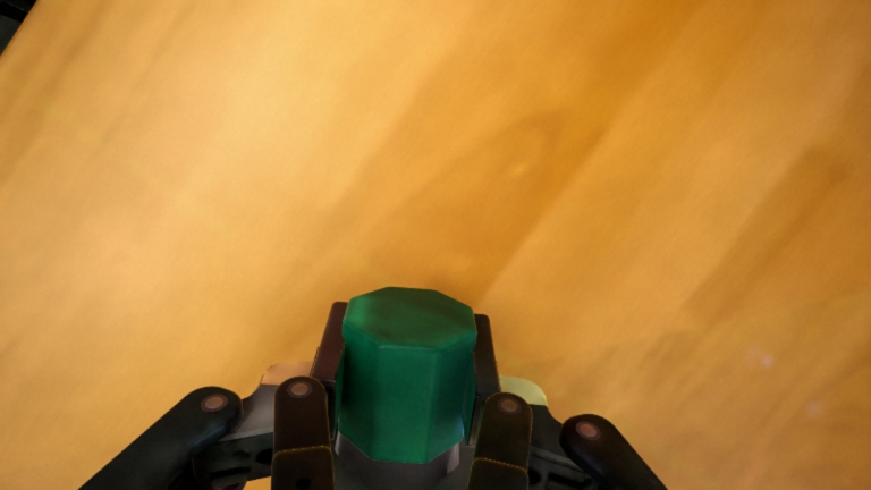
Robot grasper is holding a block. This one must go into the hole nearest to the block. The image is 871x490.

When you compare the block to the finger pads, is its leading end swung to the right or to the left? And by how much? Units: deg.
1 deg right
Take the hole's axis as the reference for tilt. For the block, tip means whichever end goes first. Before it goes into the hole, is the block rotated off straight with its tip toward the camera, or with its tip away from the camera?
It's rotated with its tip toward the camera.
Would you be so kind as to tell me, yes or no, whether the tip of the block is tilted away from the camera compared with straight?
No
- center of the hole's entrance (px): [399, 436]
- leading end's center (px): [401, 421]
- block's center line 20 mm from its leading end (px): [406, 365]
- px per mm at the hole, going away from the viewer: 2.6
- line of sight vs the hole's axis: 39 deg
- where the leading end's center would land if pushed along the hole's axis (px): [398, 436]
